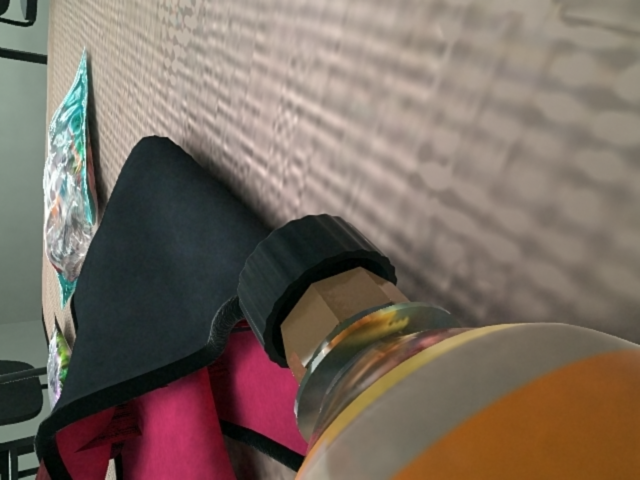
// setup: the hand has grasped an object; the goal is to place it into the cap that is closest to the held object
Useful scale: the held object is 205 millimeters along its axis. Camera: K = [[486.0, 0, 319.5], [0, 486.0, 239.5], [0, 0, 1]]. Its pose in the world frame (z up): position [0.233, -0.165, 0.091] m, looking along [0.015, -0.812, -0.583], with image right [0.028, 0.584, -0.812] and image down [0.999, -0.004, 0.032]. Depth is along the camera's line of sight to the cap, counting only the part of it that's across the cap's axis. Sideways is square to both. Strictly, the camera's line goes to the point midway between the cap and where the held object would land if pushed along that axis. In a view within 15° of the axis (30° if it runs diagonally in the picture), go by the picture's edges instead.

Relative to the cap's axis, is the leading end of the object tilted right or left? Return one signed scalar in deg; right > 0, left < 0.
2

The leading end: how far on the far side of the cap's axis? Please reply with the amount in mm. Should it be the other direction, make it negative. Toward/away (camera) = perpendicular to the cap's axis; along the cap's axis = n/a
0

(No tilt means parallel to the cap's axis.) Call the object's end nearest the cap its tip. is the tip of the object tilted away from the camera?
yes

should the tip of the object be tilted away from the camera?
no

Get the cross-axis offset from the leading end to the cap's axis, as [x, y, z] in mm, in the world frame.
[-0.2, 0.1, 0.0]

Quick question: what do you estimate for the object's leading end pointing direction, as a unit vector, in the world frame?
[-0.48, -0.87, -0.14]
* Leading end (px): (340, 322)
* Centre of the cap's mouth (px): (334, 313)
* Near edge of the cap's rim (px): (306, 278)
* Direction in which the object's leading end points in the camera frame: [-0.41, -0.48, 0.78]
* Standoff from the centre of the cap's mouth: 3 mm
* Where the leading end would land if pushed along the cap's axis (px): (333, 314)
